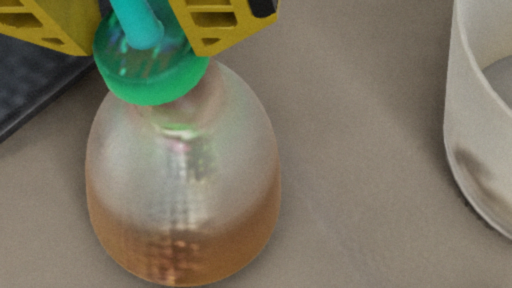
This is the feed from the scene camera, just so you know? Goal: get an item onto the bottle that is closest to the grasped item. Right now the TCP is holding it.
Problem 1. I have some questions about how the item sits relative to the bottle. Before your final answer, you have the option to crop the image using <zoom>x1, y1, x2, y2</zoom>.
<zoom>70, 0, 280, 210</zoom>
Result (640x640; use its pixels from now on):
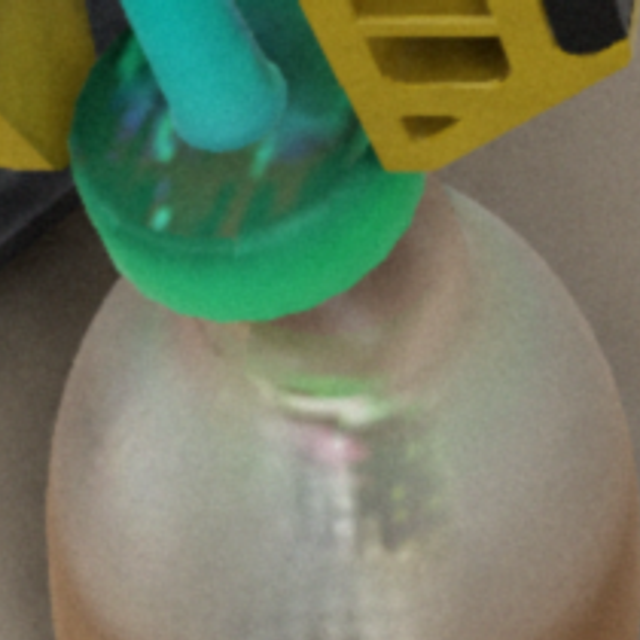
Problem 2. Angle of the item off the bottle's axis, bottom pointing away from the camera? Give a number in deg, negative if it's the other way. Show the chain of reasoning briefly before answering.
If it were straight, the item would be seen about 34° from end-on
It's seen about 37° from end-on
Its top leans 37 - 34 = 3° away from the camera, so its bottom points toward the camera
Answer: -3
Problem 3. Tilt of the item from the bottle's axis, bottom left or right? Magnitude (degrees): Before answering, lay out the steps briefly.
Bottom at (263, 181)
20 mm back along its center line: (207, 55)
If it were straight, that would be at (249, 56)
The difference has a component of 41.6 px left
At about 11.33 px/mm, that's 41.6 / 11.33 = 3.7 mm
Its top leans asin(3.7 / 20) = 11° that way, so its bottom points right
Answer: Right, 11 deg
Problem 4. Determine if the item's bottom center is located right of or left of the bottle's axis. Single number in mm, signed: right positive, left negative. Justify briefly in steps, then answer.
Bottom at (263, 181), bottle at (326, 226)
Gap along the axis ≈ 6.1 mm
Pushed straight on, it lands at (266, 216)
Its miss has a component of 58.8 px left
Scale that way ≈ 10.49 px/mm
Offset = 58.8 / 10.49 = 5.6 mm
Answer: -5.6
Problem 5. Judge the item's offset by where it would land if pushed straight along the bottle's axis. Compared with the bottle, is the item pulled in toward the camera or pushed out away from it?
Pushed out
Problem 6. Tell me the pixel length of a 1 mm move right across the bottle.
10.5
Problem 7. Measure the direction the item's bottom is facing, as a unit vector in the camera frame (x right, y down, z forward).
[0.16, 0.49, 0.86]
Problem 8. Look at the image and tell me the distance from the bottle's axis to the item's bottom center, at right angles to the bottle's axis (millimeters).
5.8 mm
